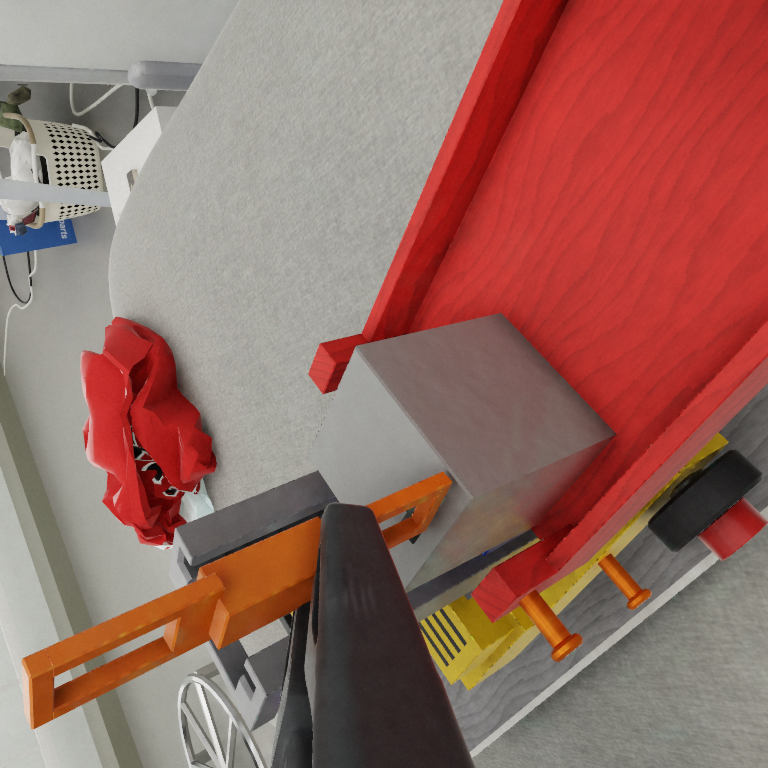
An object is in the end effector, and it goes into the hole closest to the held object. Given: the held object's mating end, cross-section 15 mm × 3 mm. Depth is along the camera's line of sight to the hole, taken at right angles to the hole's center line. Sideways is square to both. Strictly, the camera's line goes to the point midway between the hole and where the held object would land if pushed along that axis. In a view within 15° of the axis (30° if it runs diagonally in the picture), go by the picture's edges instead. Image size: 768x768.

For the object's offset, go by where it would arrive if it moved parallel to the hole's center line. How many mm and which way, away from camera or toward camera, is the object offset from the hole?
6.3 mm toward the camera.

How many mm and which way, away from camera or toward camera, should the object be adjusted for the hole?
6.3 mm away from the camera.

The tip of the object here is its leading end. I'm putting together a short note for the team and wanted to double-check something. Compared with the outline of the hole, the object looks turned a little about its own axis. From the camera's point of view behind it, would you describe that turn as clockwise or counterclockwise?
Counterclockwise

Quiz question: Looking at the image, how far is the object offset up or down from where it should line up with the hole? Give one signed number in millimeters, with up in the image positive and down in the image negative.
+0.8 mm

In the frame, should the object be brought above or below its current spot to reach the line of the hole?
Below

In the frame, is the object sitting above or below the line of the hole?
Above

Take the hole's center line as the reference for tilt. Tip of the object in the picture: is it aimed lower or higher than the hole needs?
higher

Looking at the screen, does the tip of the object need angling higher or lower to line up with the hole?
Lower
